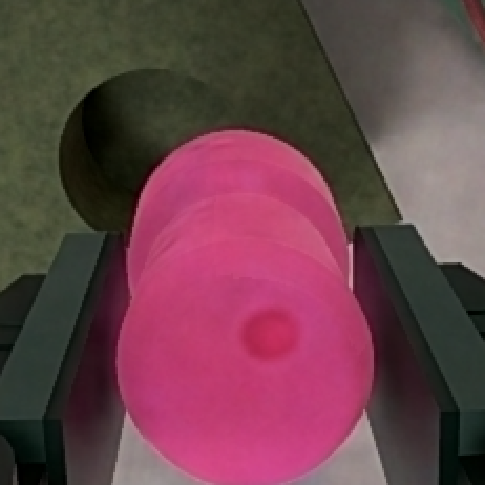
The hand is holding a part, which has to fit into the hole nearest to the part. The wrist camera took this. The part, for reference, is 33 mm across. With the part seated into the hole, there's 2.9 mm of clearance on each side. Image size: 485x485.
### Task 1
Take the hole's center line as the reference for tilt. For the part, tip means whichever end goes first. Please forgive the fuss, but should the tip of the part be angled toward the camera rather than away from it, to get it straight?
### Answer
Yes

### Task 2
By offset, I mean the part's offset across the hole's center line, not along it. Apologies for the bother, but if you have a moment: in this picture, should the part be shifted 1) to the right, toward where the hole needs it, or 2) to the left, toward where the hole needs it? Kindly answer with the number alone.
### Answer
2

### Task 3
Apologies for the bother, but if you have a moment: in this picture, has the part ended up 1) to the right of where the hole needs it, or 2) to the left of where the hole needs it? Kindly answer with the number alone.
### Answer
1

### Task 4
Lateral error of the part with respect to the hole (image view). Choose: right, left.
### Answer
Right
